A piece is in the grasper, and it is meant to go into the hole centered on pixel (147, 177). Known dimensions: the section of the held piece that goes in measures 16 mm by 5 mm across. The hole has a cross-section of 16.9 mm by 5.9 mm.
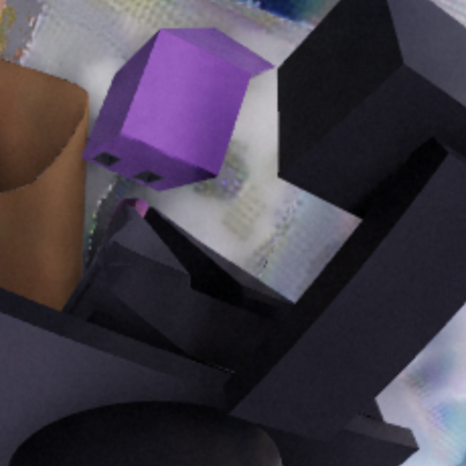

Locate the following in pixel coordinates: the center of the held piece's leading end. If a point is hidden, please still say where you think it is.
[133, 200]
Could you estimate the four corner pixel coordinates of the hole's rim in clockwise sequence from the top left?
[133, 176], [147, 171], [162, 178], [147, 182]
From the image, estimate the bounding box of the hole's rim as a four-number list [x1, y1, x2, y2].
[133, 171, 162, 182]
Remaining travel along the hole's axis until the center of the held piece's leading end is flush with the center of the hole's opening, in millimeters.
10.9 mm
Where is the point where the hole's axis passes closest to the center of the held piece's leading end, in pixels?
[136, 205]
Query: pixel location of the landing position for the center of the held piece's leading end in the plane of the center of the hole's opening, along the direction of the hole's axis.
[144, 170]
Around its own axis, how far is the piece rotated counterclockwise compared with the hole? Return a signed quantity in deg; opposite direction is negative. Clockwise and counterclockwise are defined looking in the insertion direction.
-8.4
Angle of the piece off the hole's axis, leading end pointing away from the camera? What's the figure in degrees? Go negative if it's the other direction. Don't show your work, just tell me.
-0.2
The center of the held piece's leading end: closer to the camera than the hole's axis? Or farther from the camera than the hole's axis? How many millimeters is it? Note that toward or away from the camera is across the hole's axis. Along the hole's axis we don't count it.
Hard to tell from this view: probably between 14.0 mm closer and 1.0 mm farther. I'd look again from closer, or from another side.
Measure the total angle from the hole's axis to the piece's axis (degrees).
0.2 degrees
